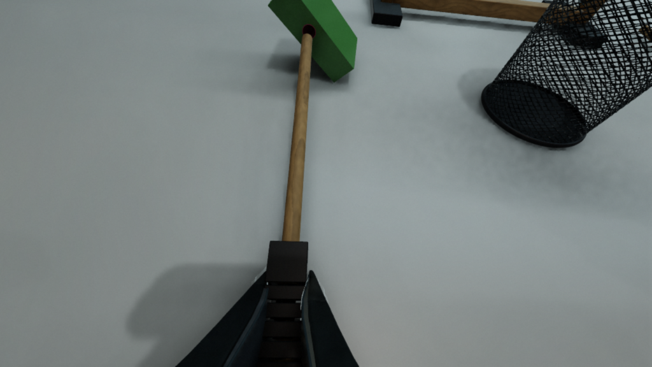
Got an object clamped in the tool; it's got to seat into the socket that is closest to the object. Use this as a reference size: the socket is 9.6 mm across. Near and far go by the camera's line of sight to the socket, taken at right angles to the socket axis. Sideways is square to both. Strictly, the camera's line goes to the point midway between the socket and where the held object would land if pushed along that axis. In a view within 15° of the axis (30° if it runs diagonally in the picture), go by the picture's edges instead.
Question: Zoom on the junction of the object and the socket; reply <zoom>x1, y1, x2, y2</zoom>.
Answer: <zoom>250, 0, 350, 100</zoom>
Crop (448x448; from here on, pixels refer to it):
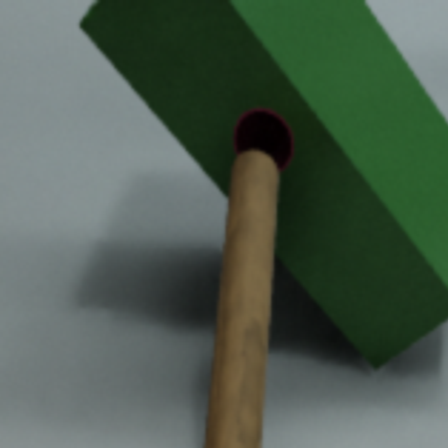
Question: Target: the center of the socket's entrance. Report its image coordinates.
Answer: (263, 142)
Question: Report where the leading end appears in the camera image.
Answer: (255, 170)
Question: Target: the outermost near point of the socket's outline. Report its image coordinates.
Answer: (273, 114)
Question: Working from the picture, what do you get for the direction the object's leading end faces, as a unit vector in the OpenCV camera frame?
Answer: [0.01, -0.89, 0.46]
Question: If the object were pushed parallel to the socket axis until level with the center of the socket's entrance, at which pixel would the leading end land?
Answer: (258, 160)
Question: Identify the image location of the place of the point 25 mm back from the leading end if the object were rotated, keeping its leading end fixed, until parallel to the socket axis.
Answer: (227, 249)
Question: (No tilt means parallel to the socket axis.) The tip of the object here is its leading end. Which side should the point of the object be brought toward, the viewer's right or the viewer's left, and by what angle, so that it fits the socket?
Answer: The viewer's right, 8°
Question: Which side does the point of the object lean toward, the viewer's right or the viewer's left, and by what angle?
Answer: The viewer's left, 8°
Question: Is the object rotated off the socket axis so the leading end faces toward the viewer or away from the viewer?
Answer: toward
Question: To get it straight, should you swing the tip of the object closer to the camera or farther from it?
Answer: farther
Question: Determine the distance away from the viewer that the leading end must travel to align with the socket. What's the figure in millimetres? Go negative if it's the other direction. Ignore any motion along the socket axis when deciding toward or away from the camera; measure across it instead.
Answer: -3
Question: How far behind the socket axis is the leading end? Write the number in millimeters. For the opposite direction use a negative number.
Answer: 3
